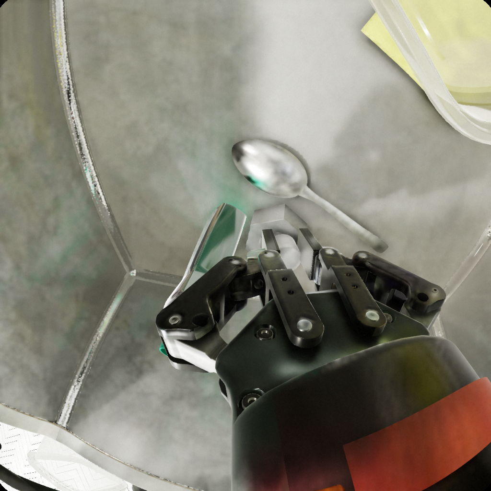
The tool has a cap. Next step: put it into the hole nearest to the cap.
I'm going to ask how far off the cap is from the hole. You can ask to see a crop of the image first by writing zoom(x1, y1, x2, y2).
zoom(240, 200, 340, 300)
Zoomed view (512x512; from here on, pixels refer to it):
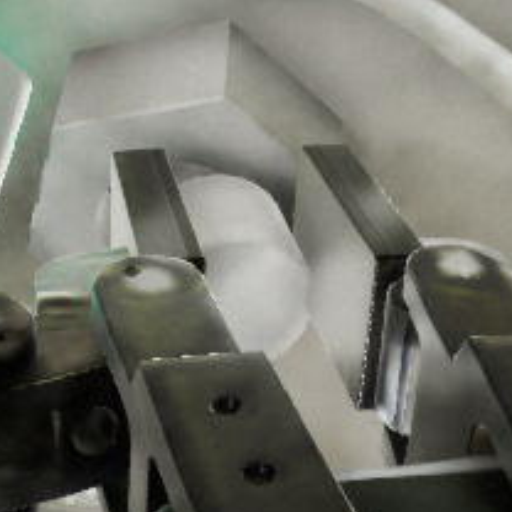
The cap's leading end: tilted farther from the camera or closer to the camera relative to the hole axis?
Farther
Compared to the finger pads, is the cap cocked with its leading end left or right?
Left
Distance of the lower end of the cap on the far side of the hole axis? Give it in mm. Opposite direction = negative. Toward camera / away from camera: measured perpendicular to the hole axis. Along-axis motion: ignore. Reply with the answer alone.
-2
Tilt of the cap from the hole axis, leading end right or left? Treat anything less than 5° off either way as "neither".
Left
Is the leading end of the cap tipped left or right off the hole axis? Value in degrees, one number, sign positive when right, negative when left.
-15
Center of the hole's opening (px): (179, 226)
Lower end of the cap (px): (208, 241)
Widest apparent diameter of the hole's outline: 166 px
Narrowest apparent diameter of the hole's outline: 122 px
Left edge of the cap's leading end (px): (132, 244)
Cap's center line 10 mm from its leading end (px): (223, 278)
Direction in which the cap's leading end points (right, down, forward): [-0.09, -0.53, 0.85]
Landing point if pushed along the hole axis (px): (210, 222)
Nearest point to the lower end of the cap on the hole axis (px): (177, 246)
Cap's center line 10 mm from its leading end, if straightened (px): (204, 288)
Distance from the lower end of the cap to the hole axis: 5 mm
